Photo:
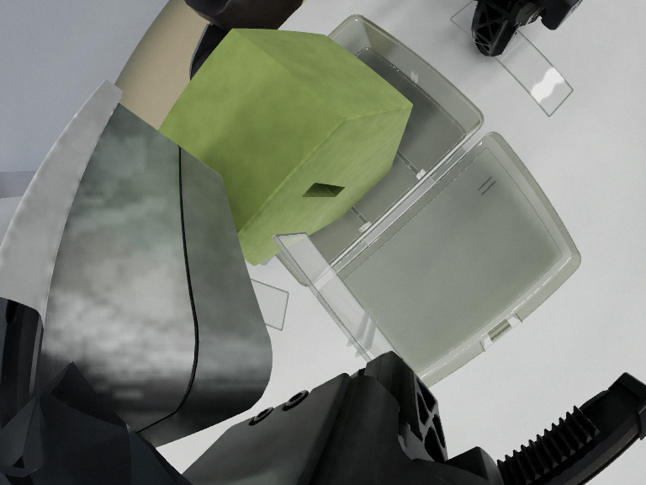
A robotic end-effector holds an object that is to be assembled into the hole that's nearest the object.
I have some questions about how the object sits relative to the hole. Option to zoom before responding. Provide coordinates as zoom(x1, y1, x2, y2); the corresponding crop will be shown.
zoom(140, 70, 440, 370)
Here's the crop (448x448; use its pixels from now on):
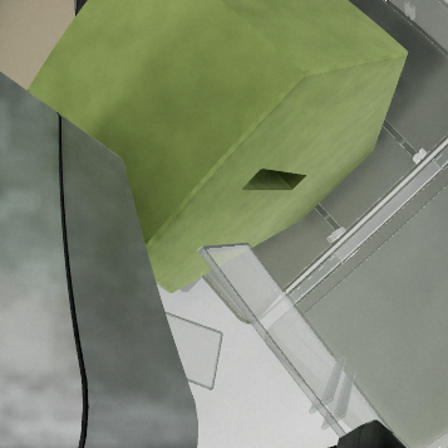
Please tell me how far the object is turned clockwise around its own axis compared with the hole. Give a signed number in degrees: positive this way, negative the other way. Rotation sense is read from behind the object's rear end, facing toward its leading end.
6.2
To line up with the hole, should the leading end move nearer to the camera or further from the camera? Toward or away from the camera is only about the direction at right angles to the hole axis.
Nearer
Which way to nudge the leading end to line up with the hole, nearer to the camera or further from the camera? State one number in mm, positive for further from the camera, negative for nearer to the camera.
-9
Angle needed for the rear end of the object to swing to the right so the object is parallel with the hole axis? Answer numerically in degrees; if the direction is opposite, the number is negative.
4.3
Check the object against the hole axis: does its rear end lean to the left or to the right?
Left
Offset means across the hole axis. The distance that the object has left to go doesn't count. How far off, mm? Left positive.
24 mm
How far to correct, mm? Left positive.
-24 mm
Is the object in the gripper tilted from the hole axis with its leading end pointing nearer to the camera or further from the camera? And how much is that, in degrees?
0.5° further
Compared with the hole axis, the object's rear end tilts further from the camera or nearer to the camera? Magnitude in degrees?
0.5° nearer
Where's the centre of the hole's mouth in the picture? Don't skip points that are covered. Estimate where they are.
(279, 181)
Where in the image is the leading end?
(226, 245)
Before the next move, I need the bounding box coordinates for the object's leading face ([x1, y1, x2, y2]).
[196, 242, 248, 250]
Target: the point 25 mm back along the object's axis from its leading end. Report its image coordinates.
(276, 312)
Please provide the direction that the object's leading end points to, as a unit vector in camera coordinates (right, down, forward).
[-0.60, -0.79, 0.11]
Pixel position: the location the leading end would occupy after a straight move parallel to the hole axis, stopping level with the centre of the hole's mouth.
(222, 241)
